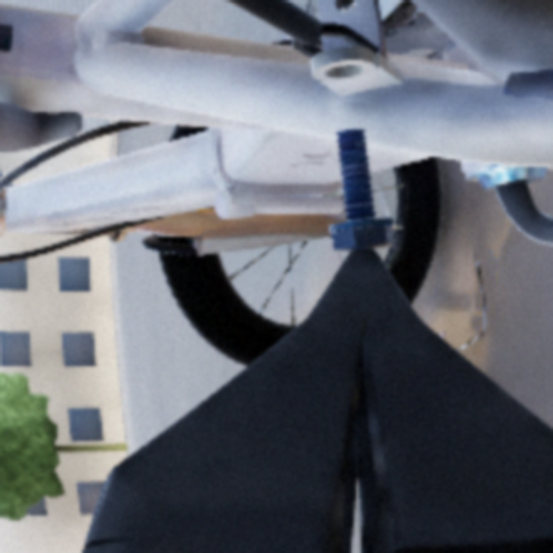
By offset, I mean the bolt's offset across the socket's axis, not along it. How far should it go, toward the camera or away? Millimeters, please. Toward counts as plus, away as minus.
+3.2 mm

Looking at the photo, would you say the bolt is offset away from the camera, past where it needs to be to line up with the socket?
Yes

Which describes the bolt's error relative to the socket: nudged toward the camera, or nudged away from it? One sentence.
It's nudged away from the camera.
